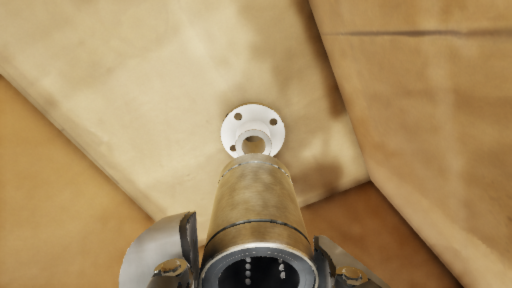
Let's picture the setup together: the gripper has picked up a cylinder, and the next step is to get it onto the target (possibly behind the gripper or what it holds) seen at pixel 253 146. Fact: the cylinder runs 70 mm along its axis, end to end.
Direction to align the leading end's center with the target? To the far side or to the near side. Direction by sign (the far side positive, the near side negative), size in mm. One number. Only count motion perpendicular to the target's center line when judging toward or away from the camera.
-17.8
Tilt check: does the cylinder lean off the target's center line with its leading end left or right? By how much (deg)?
0 deg
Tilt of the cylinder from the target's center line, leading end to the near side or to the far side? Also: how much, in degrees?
0 deg
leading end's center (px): (254, 184)
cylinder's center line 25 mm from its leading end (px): (255, 209)
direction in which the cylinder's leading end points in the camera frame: [-0.03, -0.45, 0.89]
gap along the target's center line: 23.8 mm
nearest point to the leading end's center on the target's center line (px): (254, 162)
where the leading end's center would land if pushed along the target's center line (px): (253, 166)
